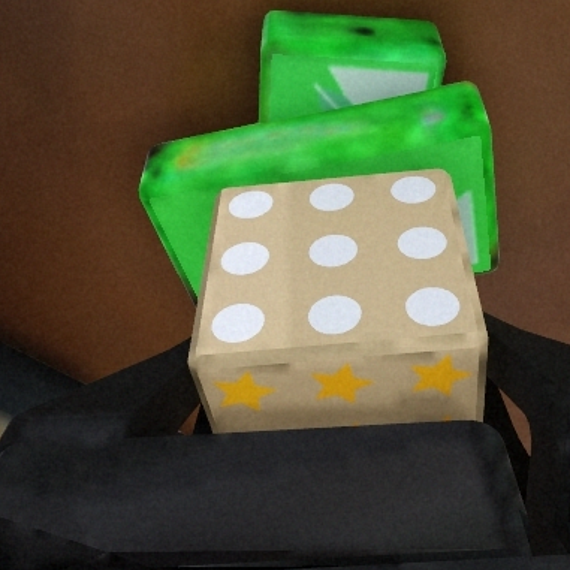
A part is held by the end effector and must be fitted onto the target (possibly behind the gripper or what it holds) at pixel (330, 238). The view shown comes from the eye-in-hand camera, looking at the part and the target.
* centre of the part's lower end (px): (342, 260)
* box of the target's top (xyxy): [139, 128, 499, 327]
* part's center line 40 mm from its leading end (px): (347, 386)
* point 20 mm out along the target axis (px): (333, 293)
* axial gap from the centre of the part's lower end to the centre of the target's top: 4.9 mm
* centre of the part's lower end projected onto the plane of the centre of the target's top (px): (341, 248)
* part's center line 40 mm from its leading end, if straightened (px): (350, 386)

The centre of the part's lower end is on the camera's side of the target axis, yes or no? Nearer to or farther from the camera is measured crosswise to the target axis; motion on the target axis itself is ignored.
no

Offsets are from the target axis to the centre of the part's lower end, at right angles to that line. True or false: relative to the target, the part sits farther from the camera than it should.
True

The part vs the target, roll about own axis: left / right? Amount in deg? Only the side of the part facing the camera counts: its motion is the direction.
right, 6.1 deg

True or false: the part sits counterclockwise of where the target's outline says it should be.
False.

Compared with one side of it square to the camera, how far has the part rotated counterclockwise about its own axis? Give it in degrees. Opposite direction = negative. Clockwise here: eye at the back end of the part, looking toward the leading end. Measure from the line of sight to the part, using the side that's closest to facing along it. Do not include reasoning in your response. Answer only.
3.7

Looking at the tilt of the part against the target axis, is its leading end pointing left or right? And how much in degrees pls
right, 0.9 deg
